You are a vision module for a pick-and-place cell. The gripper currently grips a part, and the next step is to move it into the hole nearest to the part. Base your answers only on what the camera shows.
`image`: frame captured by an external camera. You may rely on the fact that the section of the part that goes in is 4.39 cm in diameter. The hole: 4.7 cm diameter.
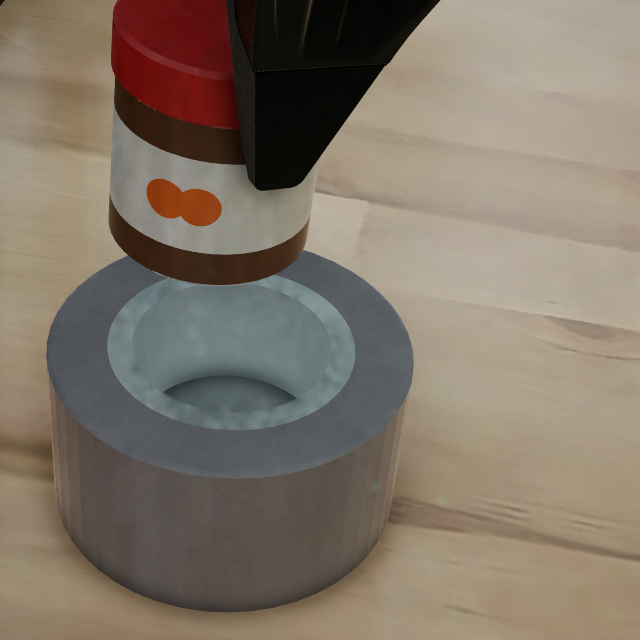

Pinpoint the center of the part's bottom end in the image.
(207, 230)
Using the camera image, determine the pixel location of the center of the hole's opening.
(232, 343)
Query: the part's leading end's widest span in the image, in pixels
194 px
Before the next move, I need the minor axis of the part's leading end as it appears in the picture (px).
112 px
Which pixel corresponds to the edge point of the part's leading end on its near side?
(204, 290)
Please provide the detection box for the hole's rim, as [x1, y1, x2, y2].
[132, 282, 331, 412]
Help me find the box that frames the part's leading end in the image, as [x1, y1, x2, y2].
[110, 176, 303, 290]
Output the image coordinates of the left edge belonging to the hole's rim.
(132, 339)
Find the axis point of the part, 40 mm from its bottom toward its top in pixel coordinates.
(224, 71)
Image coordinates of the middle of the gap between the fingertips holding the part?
(208, 125)
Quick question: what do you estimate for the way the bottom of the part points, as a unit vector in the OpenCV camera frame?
[-0.14, 0.77, 0.63]
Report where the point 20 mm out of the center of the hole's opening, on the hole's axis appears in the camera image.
(235, 276)
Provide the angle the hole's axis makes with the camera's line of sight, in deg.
49 deg
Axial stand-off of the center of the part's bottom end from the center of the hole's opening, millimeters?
31.0 mm
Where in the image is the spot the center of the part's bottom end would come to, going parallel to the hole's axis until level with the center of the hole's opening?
(204, 336)
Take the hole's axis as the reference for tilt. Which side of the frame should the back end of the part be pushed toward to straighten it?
Left
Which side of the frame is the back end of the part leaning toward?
Right
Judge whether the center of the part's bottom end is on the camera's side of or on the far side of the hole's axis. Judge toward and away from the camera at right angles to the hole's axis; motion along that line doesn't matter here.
far side
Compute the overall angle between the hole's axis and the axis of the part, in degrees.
3 deg
